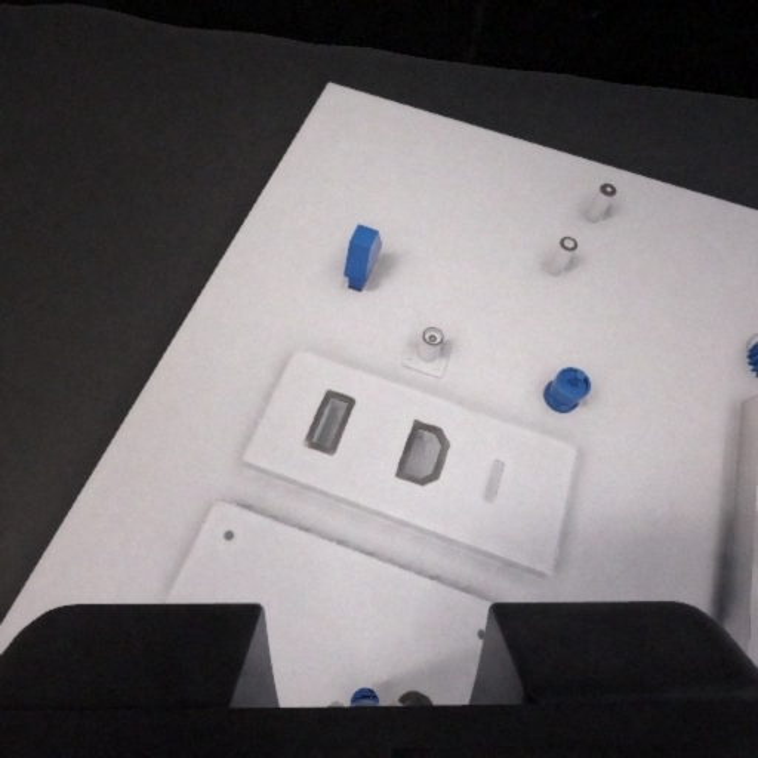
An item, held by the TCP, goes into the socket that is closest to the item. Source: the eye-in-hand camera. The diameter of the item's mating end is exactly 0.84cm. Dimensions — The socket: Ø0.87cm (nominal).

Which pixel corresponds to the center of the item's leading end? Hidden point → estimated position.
(364, 702)
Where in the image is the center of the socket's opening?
(414, 714)
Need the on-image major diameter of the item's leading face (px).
32 px
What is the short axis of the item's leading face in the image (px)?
29 px
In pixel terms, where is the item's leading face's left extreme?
(350, 702)
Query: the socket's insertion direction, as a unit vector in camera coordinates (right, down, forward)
[-0.06, 0.42, 0.90]
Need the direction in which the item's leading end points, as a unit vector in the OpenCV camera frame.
[-0.03, 0.25, 0.97]
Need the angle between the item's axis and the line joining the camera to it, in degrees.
16 degrees
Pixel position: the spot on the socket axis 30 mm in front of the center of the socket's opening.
(428, 728)
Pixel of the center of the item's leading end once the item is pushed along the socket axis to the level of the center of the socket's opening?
(363, 699)
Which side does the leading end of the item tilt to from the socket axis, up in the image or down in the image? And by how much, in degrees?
Hard to tell from this view: somewhere between 31 degrees up and 8 degrees down. I'd look again from closer, or from another side.
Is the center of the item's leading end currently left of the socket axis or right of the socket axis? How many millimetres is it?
Left, 16 mm
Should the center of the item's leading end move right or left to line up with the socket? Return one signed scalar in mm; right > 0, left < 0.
16
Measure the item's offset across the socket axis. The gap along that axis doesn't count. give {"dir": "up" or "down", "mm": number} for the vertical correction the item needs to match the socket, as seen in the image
{"dir": "down", "mm": 4}
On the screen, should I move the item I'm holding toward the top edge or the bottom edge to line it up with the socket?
bottom
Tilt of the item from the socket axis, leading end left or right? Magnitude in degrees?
Can't tell exactly from this view: somewhere between 34 degrees left and 12 degrees right. A closer look or another angle would help.
